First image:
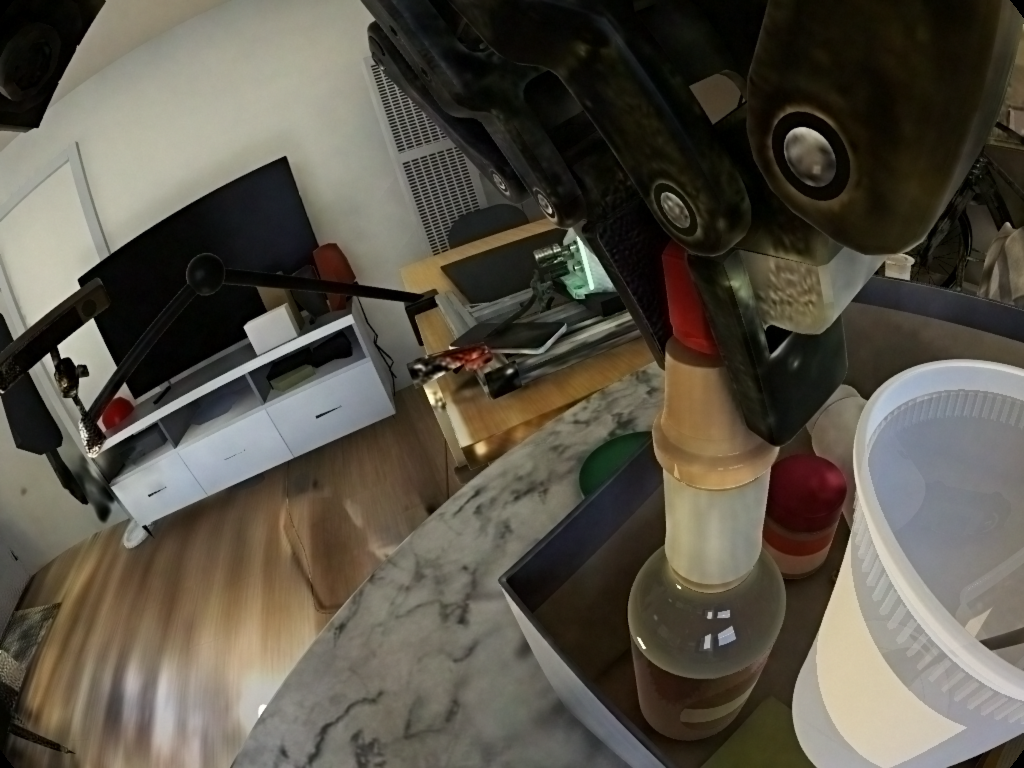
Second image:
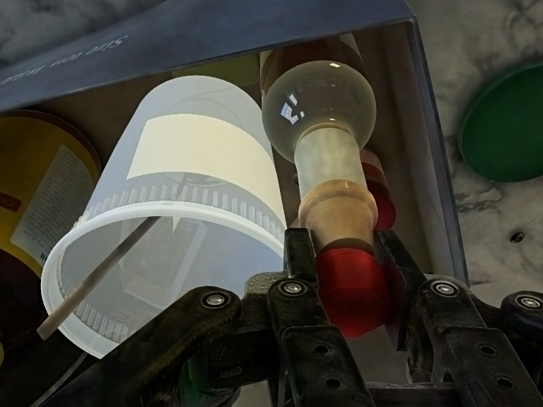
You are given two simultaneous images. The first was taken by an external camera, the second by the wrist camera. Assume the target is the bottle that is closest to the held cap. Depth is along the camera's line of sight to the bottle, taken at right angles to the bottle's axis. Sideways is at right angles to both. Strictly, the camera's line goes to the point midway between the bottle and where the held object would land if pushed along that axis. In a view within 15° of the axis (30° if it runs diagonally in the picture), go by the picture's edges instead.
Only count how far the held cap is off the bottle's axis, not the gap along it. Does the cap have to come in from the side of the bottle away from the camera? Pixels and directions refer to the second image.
Yes
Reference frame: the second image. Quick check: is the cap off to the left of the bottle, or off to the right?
It's off to the left.
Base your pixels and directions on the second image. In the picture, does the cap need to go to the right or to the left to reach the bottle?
It needs to go to the right.
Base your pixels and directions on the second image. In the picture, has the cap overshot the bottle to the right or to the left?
It has overshot to the left.
